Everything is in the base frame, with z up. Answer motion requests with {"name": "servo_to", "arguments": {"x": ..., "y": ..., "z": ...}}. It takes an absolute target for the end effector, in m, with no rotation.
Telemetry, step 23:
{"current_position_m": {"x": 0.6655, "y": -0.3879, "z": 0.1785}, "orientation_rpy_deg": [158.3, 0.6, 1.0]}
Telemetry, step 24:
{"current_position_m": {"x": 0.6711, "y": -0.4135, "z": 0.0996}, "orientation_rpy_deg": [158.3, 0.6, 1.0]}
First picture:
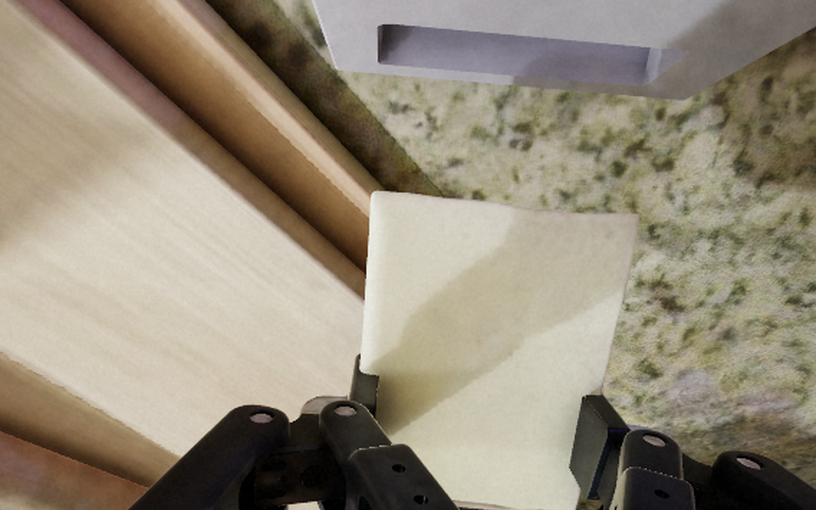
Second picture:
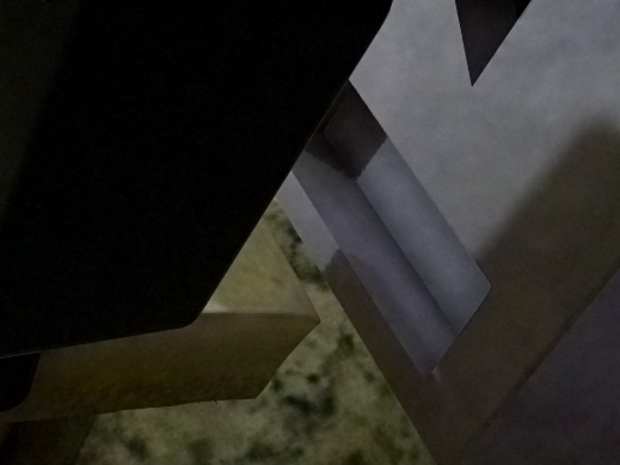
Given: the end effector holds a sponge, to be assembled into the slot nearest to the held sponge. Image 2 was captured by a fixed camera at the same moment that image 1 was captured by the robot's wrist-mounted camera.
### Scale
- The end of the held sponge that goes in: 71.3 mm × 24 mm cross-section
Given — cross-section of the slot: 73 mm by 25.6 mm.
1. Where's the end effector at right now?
{"x": 0.6711, "y": -0.4135, "z": 0.0996}
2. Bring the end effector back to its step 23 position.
{"name": "servo_to", "arguments": {"x": 0.6655, "y": -0.3879, "z": 0.1785}}
